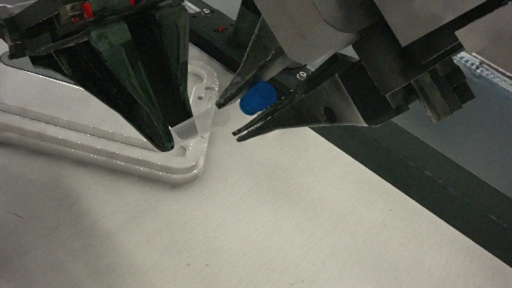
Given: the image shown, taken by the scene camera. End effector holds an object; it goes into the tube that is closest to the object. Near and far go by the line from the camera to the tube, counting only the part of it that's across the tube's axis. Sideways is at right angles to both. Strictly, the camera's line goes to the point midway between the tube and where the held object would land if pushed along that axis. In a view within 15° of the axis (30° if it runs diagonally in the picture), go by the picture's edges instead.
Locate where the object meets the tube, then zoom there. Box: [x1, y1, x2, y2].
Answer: [190, 60, 290, 160]
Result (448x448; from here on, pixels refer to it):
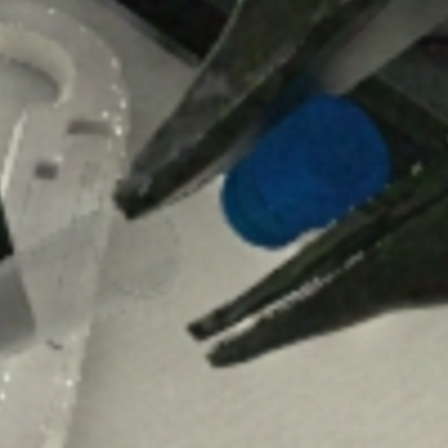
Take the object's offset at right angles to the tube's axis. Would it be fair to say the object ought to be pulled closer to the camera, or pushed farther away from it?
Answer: pulled
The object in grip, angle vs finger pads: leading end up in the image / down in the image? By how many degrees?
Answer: 0 degrees
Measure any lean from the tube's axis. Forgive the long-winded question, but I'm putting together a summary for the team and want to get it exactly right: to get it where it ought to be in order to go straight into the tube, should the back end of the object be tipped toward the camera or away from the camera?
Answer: Toward
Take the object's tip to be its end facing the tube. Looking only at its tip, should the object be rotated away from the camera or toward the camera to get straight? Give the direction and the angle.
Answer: Away from the camera, 6°
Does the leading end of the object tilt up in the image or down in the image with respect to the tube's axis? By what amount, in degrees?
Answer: down, 7 degrees
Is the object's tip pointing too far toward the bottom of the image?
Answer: Yes
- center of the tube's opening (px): (138, 247)
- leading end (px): (254, 210)
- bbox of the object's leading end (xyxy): [214, 165, 293, 254]
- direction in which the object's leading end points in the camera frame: [-0.59, 0.35, 0.73]
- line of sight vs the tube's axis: 36 degrees
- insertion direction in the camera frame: [-0.58, 0.21, 0.79]
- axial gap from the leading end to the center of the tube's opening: 15.5 mm
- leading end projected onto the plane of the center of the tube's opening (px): (180, 244)
